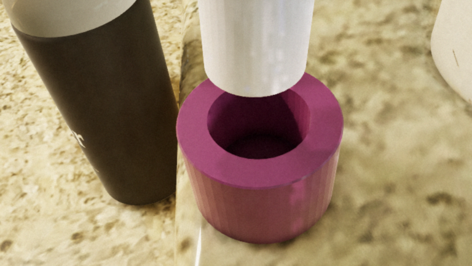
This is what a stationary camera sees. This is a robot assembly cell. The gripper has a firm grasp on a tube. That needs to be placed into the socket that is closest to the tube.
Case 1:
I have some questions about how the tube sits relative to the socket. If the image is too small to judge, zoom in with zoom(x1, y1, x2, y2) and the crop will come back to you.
zoom(130, 0, 370, 240)
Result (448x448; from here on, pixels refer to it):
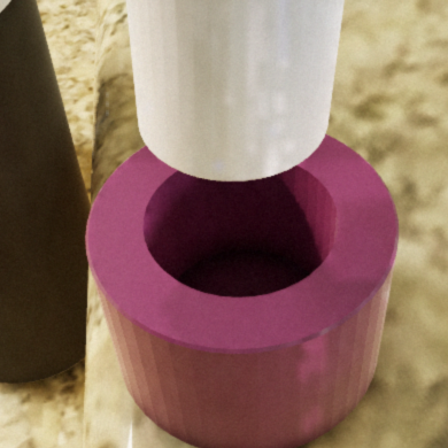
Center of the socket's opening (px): (239, 219)
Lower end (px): (232, 122)
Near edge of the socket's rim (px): (244, 297)
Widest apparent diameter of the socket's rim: 195 px
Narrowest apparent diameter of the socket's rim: 144 px
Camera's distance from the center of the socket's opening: 16.5 cm
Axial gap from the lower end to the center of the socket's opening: 26.0 mm
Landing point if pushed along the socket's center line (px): (238, 217)
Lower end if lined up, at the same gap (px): (234, 124)
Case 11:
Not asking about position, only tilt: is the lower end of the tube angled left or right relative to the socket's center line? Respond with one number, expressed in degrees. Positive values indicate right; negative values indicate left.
-3
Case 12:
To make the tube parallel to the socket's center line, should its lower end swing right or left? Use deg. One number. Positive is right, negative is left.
3
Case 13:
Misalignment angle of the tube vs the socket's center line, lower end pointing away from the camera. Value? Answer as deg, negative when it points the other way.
-3
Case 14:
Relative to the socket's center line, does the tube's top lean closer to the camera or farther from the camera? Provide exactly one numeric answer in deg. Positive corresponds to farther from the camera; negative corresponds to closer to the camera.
3
